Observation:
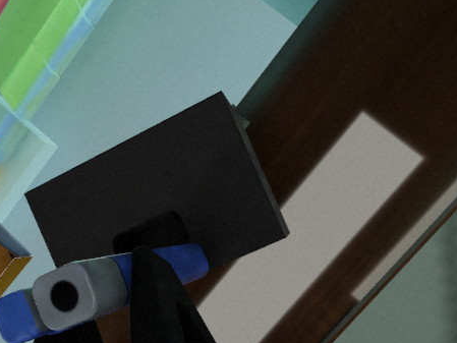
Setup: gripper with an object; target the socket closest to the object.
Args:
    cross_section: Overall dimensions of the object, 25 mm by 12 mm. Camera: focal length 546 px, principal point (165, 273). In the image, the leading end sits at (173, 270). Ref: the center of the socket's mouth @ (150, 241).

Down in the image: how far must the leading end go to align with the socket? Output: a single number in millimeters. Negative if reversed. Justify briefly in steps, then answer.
Leading end at (173, 270), socket at (150, 241)
Gap along the axis ≈ 11.3 mm
Pushed straight in, it lands at (180, 267)
Its miss has a component of 24.9 px down in the image
Scale that way ≈ 2.76 px/mm
Offset = 24.9 / 2.76 = 9.0 mm
So: -9.0

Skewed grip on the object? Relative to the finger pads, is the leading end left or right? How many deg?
0 degrees

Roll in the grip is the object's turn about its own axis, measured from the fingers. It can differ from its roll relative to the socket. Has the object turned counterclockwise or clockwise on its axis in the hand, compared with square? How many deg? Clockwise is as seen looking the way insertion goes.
1 degree clockwise

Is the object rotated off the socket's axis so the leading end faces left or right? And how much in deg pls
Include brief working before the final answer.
Leading end at (173, 270)
50 mm back along its center line: (109, 287)
If it were straight, that would be at (126, 289)
The difference has a component of 17.5 px left
At about 3.76 px/mm, that's 17.5 / 3.76 = 4.7 mm
Its back end leans asin(4.7 / 50) = 5° that way, so its leading end points right
So: 5 degrees right
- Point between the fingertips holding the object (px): (108, 276)
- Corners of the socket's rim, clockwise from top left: (108, 238), (176, 206), (193, 245), (124, 275)
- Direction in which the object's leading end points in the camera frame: [0.33, -0.10, 0.94]
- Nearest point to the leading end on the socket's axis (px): (141, 243)
